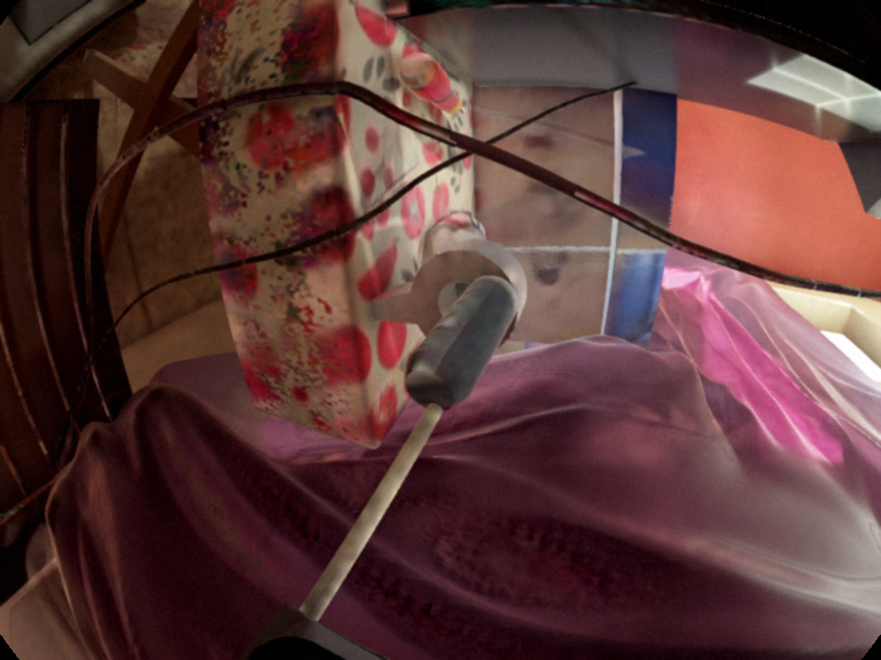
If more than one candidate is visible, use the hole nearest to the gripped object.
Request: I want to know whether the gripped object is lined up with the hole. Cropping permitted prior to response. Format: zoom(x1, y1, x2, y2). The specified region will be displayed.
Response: zoom(370, 170, 620, 420)
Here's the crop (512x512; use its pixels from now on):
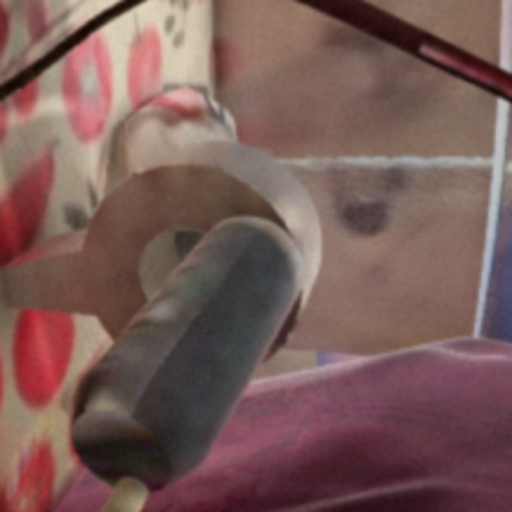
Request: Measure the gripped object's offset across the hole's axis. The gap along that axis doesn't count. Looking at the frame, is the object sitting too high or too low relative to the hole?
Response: Too high
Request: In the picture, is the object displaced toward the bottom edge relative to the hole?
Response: No
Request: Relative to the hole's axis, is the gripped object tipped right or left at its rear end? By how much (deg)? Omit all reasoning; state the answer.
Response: left, 5°
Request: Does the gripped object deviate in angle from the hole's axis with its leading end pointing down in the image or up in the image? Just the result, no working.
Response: up
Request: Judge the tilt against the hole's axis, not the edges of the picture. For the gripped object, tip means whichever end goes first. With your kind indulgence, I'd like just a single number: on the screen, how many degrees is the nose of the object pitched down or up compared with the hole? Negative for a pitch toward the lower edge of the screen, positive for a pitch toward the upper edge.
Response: +11°
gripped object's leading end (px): (259, 254)
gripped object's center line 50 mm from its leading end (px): (162, 404)
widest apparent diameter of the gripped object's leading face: 89 px
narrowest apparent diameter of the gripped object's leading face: 74 px
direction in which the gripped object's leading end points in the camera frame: [0.41, -0.54, 0.73]
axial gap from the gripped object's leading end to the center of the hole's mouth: 5.0 mm
